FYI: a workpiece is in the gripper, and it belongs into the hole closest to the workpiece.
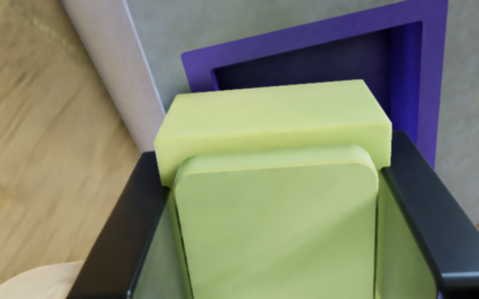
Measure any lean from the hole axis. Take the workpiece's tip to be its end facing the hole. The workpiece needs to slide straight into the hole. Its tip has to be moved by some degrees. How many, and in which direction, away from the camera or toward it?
14.1 degrees, toward the camera.
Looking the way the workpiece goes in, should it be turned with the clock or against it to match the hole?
Against it
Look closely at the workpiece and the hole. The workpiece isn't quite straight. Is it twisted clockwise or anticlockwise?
clockwise
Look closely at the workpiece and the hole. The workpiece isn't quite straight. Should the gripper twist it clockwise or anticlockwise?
anticlockwise
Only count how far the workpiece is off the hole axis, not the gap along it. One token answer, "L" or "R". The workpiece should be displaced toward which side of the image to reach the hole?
R
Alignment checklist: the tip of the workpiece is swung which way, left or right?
right
